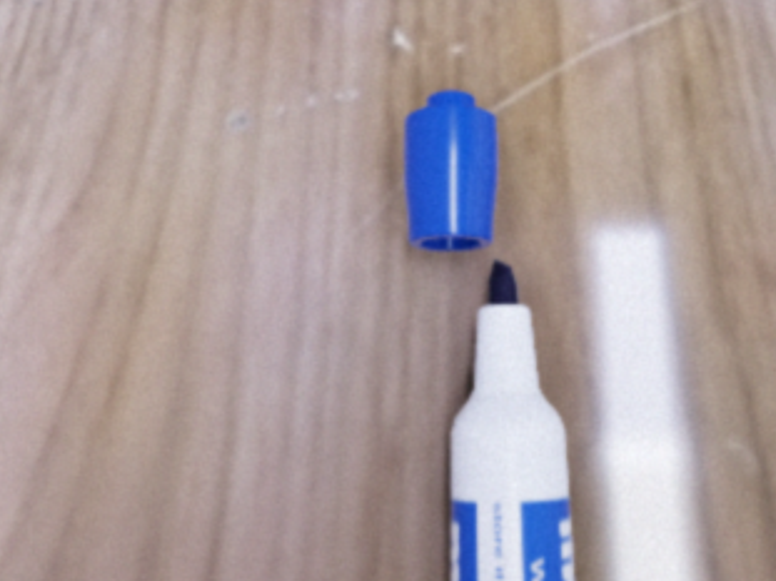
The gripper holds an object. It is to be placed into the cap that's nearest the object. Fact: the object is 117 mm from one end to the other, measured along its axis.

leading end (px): [499, 257]
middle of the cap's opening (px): [450, 244]
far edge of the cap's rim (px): [451, 249]
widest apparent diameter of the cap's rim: 59 px
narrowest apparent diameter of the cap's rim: 12 px
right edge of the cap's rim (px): [480, 243]
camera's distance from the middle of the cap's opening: 14.0 cm
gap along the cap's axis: 3.0 mm
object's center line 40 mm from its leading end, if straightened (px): [505, 523]
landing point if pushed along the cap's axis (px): [498, 240]

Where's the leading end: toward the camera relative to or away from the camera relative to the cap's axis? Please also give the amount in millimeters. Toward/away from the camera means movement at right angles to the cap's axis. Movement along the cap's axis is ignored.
toward, 2.5 mm

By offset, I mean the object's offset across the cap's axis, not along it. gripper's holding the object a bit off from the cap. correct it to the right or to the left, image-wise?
to the left
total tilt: 1°
